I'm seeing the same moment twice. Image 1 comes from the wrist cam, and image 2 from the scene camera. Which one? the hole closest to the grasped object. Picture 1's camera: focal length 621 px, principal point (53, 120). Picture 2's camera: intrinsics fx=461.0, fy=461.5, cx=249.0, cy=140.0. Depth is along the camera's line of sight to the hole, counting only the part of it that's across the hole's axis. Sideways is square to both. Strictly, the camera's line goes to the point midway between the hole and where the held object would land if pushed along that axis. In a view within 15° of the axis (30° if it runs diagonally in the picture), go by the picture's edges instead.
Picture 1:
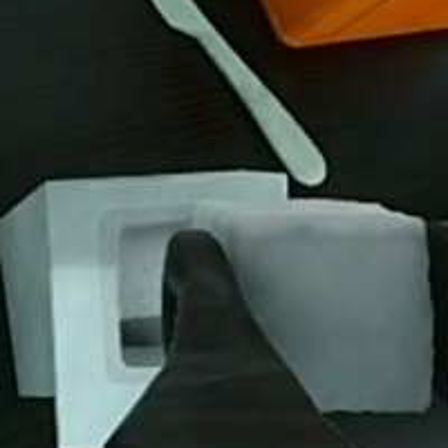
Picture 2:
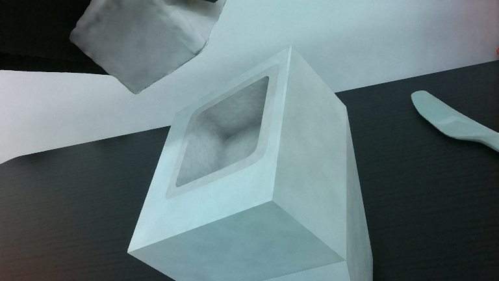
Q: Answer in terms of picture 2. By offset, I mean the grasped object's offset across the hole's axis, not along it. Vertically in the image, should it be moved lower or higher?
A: Lower
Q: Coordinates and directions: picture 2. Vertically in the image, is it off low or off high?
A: High
